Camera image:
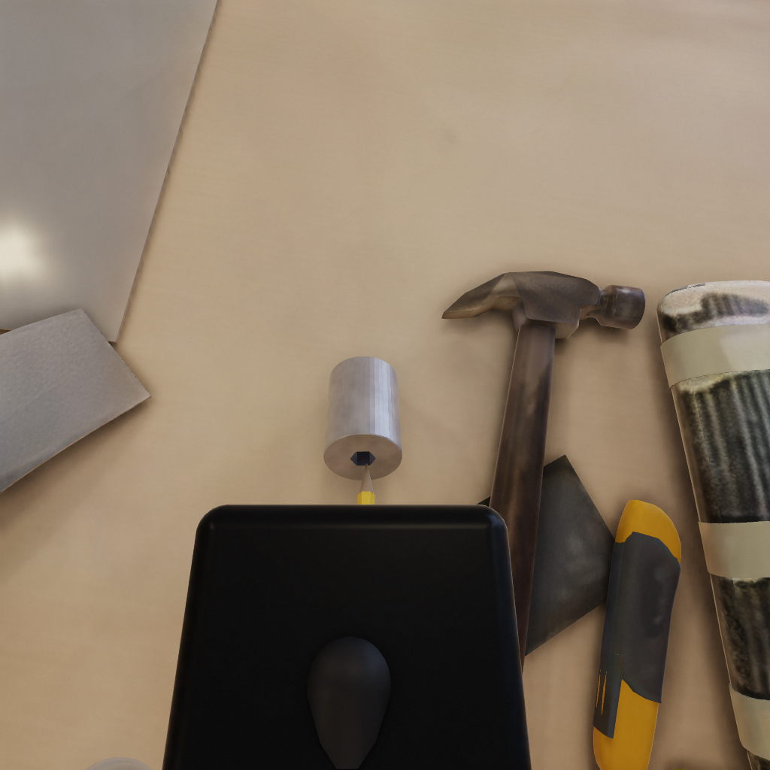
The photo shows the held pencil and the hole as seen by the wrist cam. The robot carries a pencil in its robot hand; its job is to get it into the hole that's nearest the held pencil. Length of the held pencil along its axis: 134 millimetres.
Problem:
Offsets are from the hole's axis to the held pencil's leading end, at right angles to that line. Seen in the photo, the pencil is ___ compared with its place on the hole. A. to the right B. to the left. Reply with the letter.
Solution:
A

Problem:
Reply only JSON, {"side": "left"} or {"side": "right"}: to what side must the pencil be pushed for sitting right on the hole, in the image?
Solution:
{"side": "left"}

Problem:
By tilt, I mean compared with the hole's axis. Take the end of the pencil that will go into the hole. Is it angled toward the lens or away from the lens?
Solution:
Toward the lens
